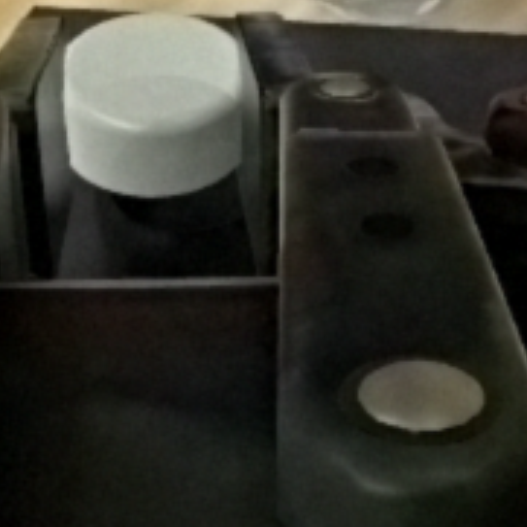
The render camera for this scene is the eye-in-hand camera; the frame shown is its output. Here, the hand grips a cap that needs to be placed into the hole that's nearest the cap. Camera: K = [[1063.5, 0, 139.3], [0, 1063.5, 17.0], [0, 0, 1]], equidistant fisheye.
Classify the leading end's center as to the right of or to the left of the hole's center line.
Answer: left
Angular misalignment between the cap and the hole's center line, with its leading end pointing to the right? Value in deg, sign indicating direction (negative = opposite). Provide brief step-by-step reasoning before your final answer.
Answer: Leading end at [155, 131]
10 mm back along its center line: [152, 70]
If it were straight, that would be at [139, 72]
The difference has a component of 13.3 px to the right
At about 7.9 px/mm, that's 13.3 / 7.9 = 1.7 mm
Its rear end leans asin(1.7 / 10) = 10° that way, so its leading end points to the left
Answer: -10
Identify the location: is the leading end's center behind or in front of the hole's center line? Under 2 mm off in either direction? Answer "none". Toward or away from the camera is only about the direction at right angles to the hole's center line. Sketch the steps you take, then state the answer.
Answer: Leading end at [155, 131], hole at [196, 166]
Gap along the axis ≈ 14.5 mm
Pushed straight in, it lands at [176, 208]
Its miss has a component of 35.0 px toward the viewer
Scale that way ≈ 4.71 px/mm
Offset = 35.0 / 4.71 = 7.4 mm
Answer: in front
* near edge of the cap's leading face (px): [170, 196]
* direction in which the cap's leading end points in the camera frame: [0.04, 0.83, 0.55]
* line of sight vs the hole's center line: 48 degrees
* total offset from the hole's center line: 8.6 mm
